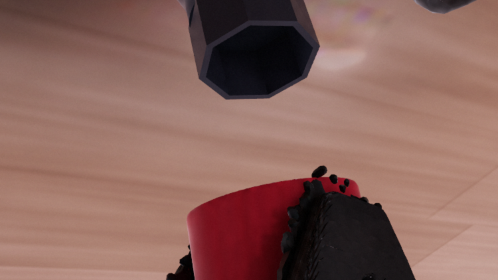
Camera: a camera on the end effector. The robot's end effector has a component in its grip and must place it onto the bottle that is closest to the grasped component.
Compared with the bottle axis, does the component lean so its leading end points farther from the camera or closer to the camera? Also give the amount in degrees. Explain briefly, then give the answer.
If it were straight, the component would be seen about 62° from end-on
It's seen about 78° from end-on
Its back end leans 78 - 62 = 16° farther from the camera, so its leading end points closer to the camera
=> 16° closer
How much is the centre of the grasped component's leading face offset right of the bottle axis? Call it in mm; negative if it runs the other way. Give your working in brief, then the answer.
Leading end at (272,201), bottle at (259,62)
Gap along the axis ≈ 33.1 mm
Pushed straight on, it lands at (238,67)
Its miss has a component of 21.7 px left
Scale that way ≈ 4.7 px/mm
Offset = 21.7 / 4.7 = 4.6 mm
=> -4.6
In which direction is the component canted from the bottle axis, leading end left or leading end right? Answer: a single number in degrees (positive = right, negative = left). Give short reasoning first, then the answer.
Leading end at (272,201)
10 mm back along its center line: (283,256)
If it were straight, that would be at (285,251)
The difference has a component of 3.6 px left
At about 5.65 px/mm, that's 3.6 / 5.65 = 0.6 mm
Its back end leans asin(0.6 / 10) = 3° that way, so its leading end points right
=> 3
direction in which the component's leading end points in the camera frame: [-0.19, -0.93, 0.32]
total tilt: 17°
